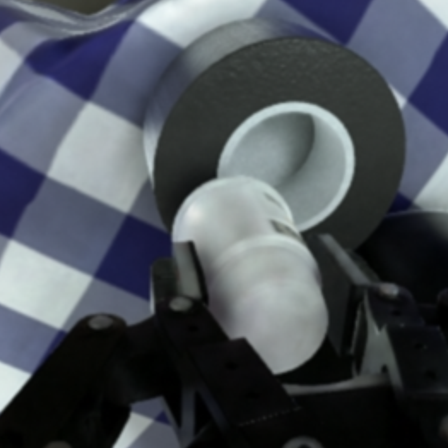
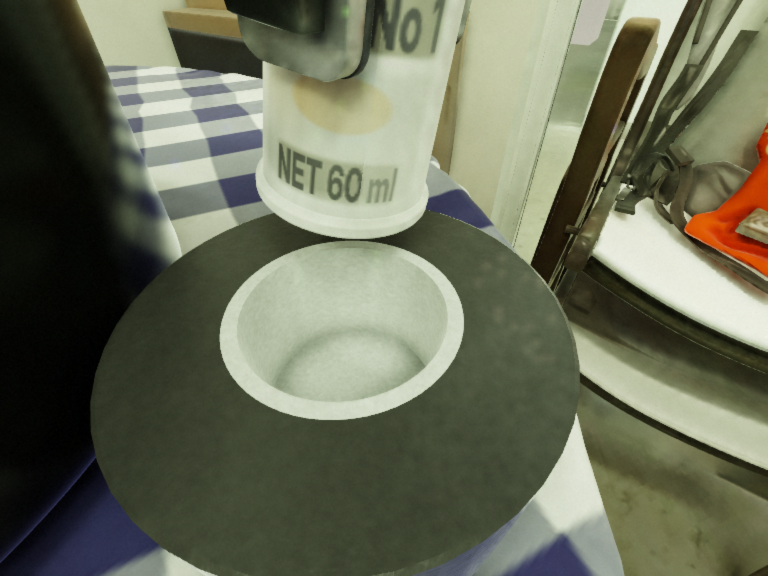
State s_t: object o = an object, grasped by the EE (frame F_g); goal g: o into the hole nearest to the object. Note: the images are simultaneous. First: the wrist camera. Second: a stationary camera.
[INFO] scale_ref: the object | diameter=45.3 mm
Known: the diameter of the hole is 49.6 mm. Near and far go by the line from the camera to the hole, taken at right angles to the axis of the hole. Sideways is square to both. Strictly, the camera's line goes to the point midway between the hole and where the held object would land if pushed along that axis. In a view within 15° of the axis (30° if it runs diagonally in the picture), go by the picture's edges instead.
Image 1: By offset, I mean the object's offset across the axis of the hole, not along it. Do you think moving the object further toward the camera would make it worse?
No
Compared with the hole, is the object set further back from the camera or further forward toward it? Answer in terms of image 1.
Further back
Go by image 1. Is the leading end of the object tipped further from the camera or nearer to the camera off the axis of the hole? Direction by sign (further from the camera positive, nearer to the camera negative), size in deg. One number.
10
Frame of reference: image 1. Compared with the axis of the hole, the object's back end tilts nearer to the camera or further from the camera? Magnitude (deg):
nearer, 10°
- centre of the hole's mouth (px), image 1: (288, 172)
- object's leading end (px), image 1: (232, 234)
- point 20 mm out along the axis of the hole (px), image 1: (305, 195)
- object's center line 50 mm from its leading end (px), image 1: (261, 296)
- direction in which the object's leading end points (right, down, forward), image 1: [0.02, -0.34, 0.94]
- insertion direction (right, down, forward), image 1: [-0.04, -0.50, 0.87]
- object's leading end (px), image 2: (344, 188)
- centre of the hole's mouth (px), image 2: (344, 309)
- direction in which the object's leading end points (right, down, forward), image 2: [-0.17, 0.70, 0.70]
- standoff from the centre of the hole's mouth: 16.2 mm
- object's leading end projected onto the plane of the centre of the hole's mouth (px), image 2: (348, 237)
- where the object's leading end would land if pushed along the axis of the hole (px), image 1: (224, 213)
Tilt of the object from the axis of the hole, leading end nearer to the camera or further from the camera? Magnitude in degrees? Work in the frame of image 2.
further, 4°
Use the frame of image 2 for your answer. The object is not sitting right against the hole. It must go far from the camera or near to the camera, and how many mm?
Near to the camera, by 29.9 mm.
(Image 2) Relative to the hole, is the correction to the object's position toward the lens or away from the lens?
Toward the lens
